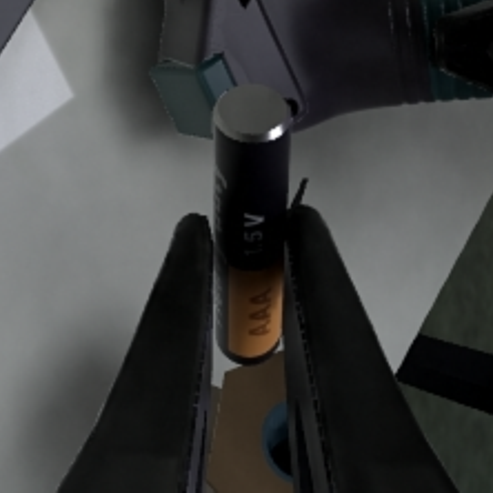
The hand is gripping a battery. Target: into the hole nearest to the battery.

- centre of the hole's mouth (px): [296, 439]
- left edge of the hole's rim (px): [266, 436]
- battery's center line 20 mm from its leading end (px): [249, 243]
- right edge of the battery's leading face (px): [280, 340]
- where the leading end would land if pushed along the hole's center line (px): [246, 461]
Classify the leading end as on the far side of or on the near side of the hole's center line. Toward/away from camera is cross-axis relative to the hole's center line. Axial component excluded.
near side
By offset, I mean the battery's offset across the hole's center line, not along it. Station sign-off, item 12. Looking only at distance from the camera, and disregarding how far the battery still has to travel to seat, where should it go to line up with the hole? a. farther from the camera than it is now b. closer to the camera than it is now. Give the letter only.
a
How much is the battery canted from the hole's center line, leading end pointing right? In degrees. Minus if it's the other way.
0
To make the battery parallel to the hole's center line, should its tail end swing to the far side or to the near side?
near side
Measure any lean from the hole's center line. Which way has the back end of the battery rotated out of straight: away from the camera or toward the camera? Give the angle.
Away from the camera, 2°
